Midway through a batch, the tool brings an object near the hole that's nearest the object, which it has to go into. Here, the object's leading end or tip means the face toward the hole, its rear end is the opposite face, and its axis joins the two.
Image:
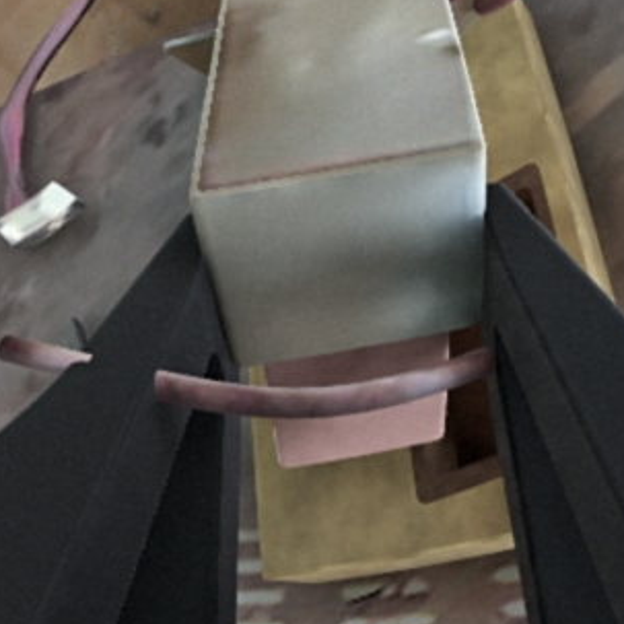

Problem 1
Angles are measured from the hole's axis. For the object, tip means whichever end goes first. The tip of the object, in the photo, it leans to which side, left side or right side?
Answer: left

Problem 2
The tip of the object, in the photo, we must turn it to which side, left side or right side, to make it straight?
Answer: right

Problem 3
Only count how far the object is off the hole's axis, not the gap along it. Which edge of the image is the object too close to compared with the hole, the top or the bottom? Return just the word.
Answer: bottom

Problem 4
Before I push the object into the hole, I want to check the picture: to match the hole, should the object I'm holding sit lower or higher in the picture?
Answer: higher

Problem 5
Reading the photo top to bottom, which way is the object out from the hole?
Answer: Toward the bottom

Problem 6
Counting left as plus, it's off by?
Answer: 15.0 mm

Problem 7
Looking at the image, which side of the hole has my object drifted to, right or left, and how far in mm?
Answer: Left, 15.0 mm

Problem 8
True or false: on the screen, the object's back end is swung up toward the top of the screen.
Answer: True
